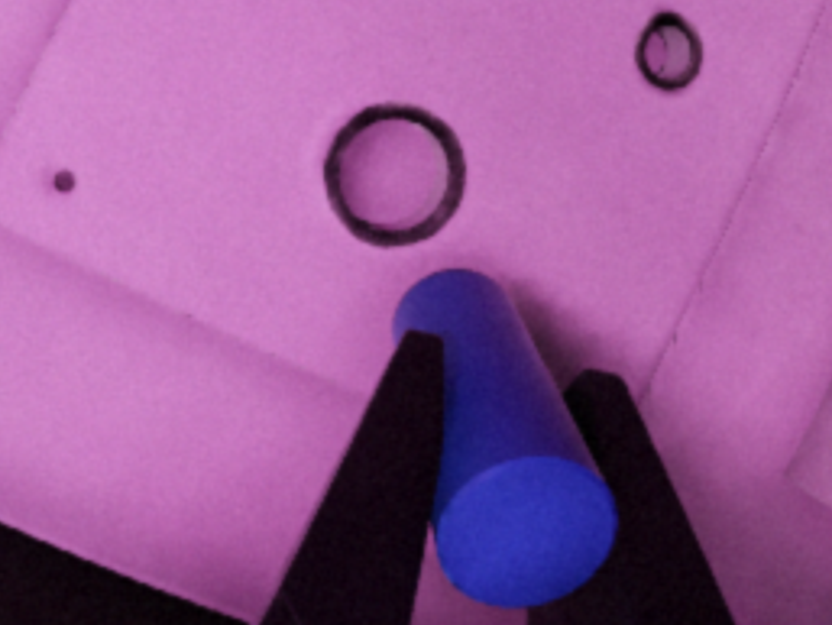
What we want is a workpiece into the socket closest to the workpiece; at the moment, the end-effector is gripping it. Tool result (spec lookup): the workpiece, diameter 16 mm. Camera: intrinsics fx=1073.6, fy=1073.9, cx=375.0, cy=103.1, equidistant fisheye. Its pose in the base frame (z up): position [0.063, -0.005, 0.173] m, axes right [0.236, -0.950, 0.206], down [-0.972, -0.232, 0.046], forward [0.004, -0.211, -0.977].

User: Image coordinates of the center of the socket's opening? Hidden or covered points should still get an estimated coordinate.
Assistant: (395, 175)
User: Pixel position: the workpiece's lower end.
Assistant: (453, 326)
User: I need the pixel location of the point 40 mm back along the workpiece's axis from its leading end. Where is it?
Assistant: (510, 484)
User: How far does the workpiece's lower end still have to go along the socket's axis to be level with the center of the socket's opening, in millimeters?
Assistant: Hard to tell when looking along the axis: about 15 to 33 mm. A look from the side would settle it.
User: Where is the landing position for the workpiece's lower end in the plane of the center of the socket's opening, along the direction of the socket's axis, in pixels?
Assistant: (402, 280)
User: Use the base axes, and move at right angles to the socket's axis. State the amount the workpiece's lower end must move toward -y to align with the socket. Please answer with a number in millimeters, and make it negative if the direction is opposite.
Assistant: -5.1
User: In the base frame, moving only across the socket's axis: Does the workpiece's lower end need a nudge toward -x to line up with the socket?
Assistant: No
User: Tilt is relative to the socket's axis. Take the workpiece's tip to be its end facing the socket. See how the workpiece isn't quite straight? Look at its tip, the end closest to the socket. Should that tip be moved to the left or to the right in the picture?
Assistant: Left
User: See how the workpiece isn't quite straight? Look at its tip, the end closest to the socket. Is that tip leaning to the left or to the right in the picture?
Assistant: Right
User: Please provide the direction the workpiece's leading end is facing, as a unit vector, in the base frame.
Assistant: [0.16, -0.10, -0.98]
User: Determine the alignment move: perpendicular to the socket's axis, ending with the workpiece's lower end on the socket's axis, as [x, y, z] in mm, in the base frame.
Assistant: [15.5, 5.1, 0.0]
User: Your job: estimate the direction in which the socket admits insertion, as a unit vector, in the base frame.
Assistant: [0.00, 0.00, -1.00]
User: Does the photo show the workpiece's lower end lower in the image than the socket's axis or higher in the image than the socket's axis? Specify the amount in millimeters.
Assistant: Lower, 16.3 mm
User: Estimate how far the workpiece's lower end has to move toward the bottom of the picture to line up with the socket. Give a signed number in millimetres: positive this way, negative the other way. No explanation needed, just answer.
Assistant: -16.3
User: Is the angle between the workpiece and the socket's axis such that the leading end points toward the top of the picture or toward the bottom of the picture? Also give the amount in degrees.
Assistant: Up, 8°
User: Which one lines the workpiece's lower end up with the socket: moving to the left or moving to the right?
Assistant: Left
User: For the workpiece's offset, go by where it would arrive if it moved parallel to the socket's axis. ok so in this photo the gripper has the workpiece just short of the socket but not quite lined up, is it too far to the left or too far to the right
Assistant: too far to the right
